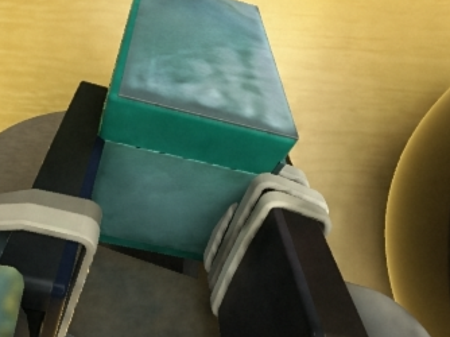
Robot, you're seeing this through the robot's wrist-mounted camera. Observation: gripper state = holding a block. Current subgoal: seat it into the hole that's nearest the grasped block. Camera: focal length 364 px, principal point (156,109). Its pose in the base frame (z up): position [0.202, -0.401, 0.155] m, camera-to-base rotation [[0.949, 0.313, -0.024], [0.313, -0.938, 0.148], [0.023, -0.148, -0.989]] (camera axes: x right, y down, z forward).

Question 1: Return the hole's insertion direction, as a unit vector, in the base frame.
[0.00, -0.84, -0.54]
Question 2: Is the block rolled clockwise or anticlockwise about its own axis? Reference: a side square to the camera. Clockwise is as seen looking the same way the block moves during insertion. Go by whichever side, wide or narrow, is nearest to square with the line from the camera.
anticlockwise
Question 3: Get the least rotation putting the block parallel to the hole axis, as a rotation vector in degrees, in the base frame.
[-16, -1, 1]
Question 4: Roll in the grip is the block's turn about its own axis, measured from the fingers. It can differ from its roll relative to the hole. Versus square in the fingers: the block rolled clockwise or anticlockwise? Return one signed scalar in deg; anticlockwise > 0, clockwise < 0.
0.8
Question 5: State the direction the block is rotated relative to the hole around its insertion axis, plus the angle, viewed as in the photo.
counterclockwise, 9.3°
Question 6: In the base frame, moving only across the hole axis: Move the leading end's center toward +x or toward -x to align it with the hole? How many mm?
0.4 mm -x
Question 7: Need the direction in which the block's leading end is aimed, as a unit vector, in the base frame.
[-0.03, -0.65, -0.76]
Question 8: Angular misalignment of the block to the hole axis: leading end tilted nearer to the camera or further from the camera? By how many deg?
16.3° further
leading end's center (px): (151,172)
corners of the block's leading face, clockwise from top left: (110,104), (202,126), (207,265), (75,240)
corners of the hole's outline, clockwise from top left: (109,131), (204,162), (197,279), (50,229)
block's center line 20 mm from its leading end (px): (175,111)
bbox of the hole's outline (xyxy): [50, 131, 204, 279]
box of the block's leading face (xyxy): [75, 104, 207, 265]
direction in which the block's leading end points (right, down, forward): [-0.25, 0.72, 0.65]
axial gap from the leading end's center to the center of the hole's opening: 6.4 mm
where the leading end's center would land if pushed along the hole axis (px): (144,193)
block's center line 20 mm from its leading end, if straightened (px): (176,97)
